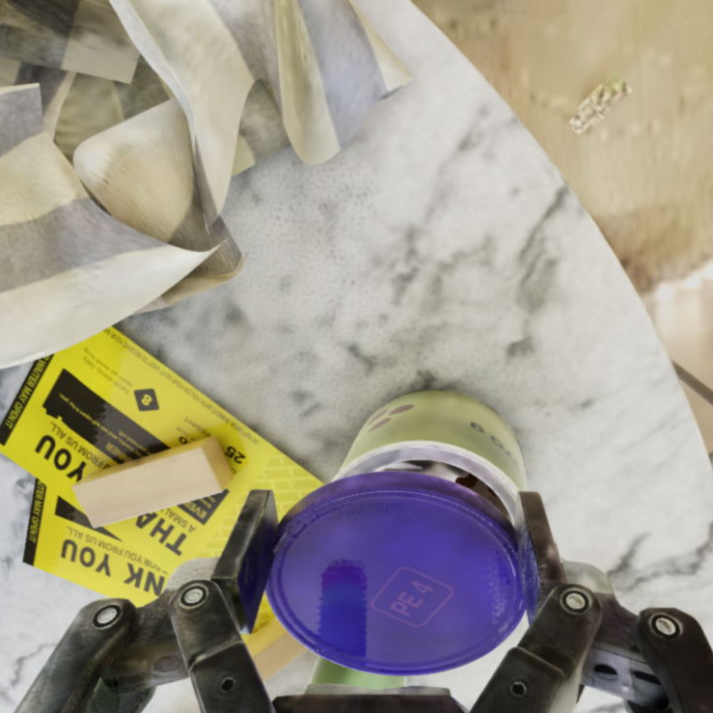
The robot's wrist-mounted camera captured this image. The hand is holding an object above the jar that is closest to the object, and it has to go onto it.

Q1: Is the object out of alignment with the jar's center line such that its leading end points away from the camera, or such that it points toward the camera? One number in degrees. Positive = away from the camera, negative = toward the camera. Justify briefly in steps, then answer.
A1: Leading end at [396, 574]
10 mm back along its center line: [395, 598]
If it were straight, that would be at [392, 594]
The difference has a component of 4.3 px away from the camera
At about 2.6 px/mm, that's 4.3 / 2.6 = 1.7 mm
Its back end leans asin(1.7 / 10) = 10° that way, so its leading end points toward the camera
Answer: -10

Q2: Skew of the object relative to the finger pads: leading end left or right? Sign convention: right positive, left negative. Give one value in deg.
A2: 0

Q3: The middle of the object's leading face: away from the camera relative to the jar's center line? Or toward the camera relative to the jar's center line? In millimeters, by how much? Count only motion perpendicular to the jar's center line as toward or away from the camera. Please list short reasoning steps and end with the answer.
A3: Leading end at [396, 574], jar at [422, 549]
Gap along the axis ≈ 22.9 mm
Pushed straight on, it lands at [405, 535]
Its miss has a component of 9.4 px toward the camera
Scale that way ≈ 2.3 px/mm
Offset = 9.4 / 2.3 = 4.1 mm
Answer: toward, 4.1 mm

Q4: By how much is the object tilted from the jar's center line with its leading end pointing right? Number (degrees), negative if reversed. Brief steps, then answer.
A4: Leading end at [396, 574]
10 mm back along its center line: [395, 598]
If it were straight, that would be at [392, 594]
The difference has a component of 3.8 px right
At about 3.15 px/mm, that's 3.8 / 3.15 = 1.2 mm
Its back end leans asin(1.2 / 10) = 7° that way, so its leading end points left
Answer: -7

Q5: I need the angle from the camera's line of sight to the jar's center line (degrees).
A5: 35°

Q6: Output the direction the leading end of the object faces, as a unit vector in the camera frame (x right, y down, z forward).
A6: [0.04, -0.46, 0.89]

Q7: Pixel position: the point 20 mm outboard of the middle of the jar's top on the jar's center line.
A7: [416, 583]

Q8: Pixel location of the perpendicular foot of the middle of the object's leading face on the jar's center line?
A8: [415, 589]

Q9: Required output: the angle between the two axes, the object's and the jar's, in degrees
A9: 12°
